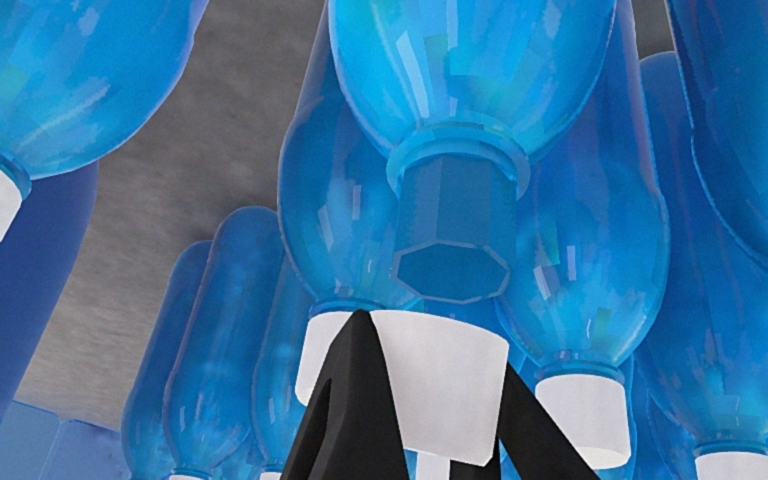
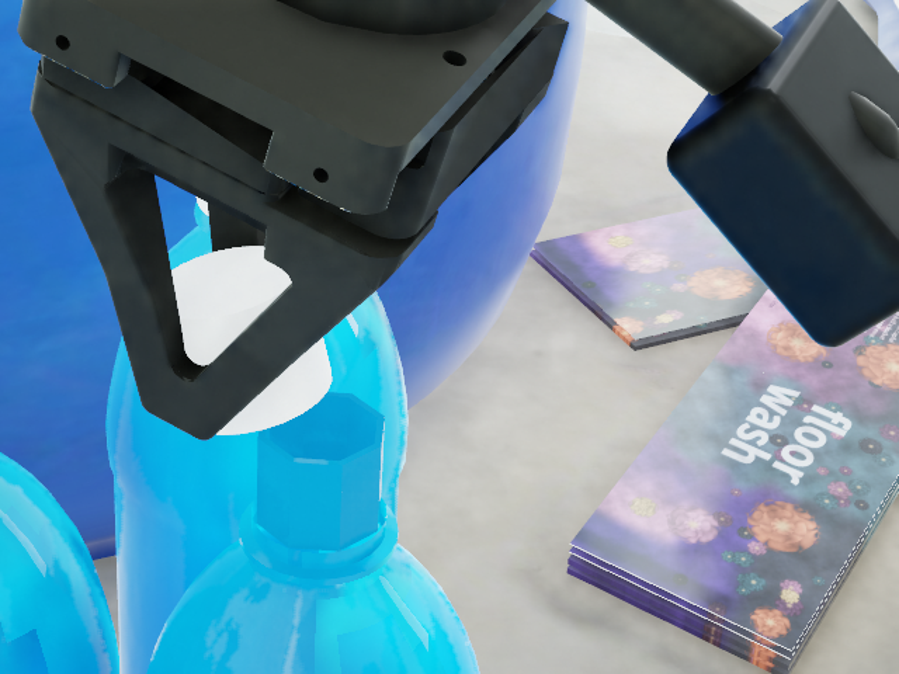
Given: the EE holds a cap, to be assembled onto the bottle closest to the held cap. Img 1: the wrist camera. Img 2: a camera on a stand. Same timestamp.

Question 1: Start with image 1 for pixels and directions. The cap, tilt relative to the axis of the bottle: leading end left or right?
right
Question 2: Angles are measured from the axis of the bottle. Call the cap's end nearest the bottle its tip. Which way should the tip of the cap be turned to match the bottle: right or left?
Left
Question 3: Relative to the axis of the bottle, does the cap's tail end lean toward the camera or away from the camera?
away
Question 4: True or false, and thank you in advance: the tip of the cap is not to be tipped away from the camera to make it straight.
False
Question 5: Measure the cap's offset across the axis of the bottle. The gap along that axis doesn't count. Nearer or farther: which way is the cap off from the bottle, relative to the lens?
Farther
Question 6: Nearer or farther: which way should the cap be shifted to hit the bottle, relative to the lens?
Nearer
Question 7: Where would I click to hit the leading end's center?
(435, 332)
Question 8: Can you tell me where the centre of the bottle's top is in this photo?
(450, 274)
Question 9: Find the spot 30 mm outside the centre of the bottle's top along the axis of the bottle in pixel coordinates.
(441, 424)
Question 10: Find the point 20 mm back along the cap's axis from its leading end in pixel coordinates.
(416, 428)
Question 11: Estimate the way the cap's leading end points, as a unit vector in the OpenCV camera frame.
[0.22, -0.92, 0.32]
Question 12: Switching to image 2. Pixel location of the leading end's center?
(253, 392)
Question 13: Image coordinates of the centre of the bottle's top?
(321, 427)
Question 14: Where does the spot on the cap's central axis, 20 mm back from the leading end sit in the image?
(229, 300)
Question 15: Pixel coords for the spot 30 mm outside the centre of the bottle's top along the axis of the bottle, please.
(325, 295)
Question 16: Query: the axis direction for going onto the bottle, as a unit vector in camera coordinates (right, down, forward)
[-0.05, 0.83, 0.55]
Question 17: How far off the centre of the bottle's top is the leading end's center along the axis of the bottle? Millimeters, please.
6.7 mm
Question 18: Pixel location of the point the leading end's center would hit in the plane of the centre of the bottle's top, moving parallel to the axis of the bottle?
(253, 420)
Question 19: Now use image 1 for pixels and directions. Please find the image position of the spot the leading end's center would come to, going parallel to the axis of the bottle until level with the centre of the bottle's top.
(437, 303)
